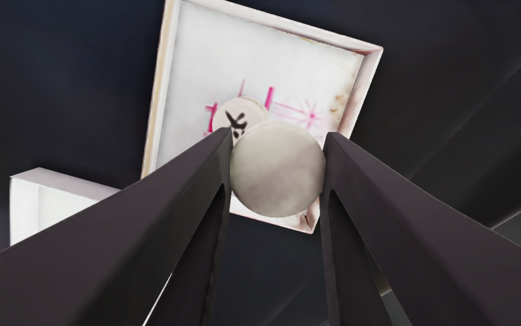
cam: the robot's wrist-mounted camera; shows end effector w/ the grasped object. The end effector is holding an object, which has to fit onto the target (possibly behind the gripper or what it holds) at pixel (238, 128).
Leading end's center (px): (276, 163)
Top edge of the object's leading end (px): (277, 119)
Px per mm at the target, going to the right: 2.1
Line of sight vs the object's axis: 15.5°
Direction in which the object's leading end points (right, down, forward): [0.06, -0.27, 0.96]
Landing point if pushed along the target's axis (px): (275, 136)
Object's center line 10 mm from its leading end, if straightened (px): (276, 173)
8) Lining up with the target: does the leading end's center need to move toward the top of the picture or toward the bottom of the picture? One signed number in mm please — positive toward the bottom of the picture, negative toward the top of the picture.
-3.9
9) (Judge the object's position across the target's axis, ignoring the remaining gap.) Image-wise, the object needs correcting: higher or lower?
Higher
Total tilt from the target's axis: 1.1°
